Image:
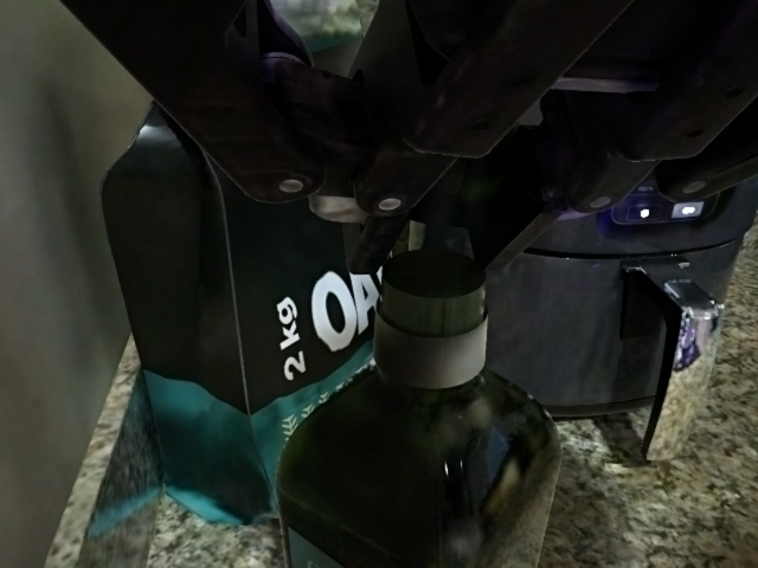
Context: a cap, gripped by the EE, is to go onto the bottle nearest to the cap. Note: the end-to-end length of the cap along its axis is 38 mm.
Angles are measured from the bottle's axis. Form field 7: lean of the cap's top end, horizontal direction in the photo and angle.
Right, 5°
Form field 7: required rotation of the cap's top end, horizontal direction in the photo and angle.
Left, 5°
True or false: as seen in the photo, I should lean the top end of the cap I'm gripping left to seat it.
True
